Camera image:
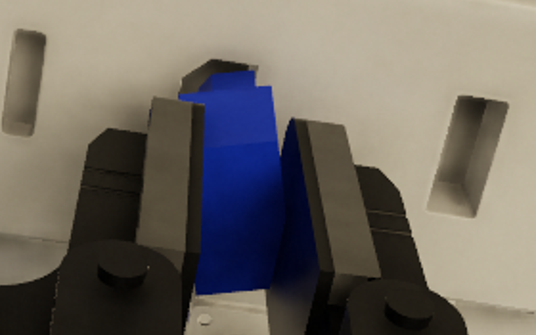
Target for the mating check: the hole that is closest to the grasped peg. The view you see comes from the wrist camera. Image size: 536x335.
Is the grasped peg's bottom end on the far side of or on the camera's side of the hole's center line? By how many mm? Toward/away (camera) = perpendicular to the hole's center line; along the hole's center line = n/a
0 mm

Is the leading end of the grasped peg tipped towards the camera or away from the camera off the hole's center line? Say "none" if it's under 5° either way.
none

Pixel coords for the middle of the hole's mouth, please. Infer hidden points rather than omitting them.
[210, 119]

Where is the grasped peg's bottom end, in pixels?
[231, 125]

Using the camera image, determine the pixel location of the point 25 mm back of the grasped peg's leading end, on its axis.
[236, 218]

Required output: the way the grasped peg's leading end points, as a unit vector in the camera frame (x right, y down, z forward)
[-0.02, -0.39, 0.92]

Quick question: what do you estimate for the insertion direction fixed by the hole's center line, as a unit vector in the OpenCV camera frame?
[-0.01, -0.40, 0.92]

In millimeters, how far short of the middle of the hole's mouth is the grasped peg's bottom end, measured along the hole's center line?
1 mm

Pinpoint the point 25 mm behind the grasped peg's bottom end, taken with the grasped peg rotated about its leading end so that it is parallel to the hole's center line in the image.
[233, 220]
